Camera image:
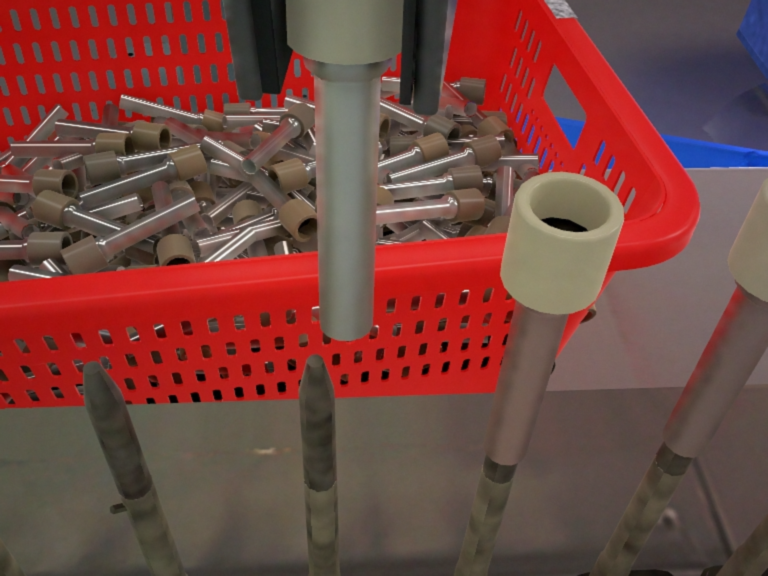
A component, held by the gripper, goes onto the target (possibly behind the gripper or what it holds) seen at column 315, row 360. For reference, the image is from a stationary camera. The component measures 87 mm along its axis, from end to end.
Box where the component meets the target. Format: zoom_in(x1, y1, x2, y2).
zoom_in(250, 200, 460, 410)
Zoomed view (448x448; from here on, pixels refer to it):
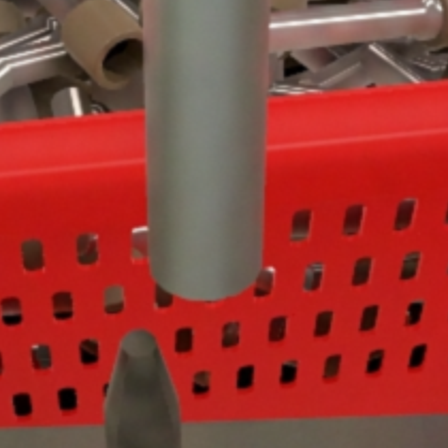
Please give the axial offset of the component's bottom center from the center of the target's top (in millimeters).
9.7 mm
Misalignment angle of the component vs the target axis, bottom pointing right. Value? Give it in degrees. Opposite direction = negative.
0
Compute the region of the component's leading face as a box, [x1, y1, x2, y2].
[149, 227, 261, 301]
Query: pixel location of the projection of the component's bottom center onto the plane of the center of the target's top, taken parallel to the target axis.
(205, 321)
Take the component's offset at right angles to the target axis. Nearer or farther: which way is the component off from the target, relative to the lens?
Farther
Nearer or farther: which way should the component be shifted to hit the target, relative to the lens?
Nearer
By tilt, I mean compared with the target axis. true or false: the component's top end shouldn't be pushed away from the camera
true
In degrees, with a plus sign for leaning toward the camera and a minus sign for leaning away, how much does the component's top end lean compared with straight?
-8°
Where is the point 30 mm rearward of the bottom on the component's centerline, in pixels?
(206, 26)
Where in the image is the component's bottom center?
(205, 263)
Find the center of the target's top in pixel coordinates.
(139, 342)
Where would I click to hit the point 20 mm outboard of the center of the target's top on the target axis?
(134, 218)
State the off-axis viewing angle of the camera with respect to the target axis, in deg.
39°
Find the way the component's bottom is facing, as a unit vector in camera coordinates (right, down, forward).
[-0.03, 0.79, 0.62]
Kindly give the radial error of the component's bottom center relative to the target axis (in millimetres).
7.8 mm
